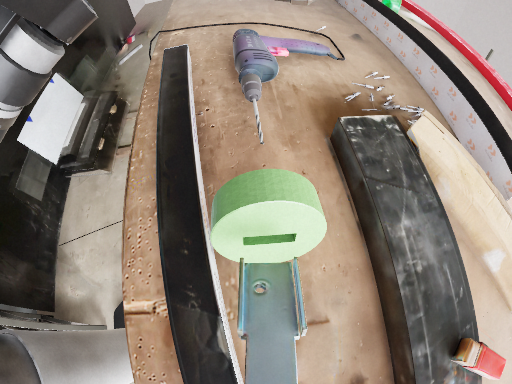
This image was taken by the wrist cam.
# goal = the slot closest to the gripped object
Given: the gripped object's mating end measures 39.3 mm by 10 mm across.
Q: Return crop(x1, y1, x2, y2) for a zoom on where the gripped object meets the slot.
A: crop(190, 154, 420, 384)
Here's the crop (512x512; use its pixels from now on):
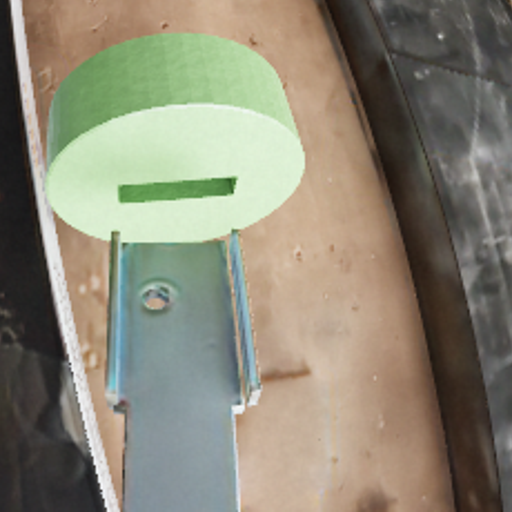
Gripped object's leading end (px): (174, 238)
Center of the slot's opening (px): (177, 190)
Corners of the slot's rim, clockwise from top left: (116, 185), (238, 175), (233, 194), (118, 204)
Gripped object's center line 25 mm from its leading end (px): (177, 305)
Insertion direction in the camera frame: [-0.08, -0.73, 0.68]

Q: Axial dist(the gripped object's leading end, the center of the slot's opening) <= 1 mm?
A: No
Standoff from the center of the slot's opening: 24.1 mm
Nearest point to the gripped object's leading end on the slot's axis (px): (185, 252)
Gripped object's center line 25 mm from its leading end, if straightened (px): (183, 313)
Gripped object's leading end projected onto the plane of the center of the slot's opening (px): (166, 173)

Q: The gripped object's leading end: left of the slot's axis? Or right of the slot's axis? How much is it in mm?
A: 2.8 mm left

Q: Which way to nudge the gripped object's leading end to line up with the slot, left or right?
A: Right

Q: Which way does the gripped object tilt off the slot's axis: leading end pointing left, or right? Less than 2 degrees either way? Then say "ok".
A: Right

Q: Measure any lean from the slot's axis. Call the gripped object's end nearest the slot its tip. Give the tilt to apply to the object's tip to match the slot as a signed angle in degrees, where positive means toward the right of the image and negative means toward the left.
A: -3.2°

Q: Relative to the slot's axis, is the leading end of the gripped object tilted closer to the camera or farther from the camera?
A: Farther

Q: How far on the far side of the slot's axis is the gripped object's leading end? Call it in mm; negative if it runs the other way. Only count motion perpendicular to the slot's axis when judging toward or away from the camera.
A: -11.8

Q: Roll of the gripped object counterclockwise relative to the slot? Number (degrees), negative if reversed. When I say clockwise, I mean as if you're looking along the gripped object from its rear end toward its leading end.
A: 1.3
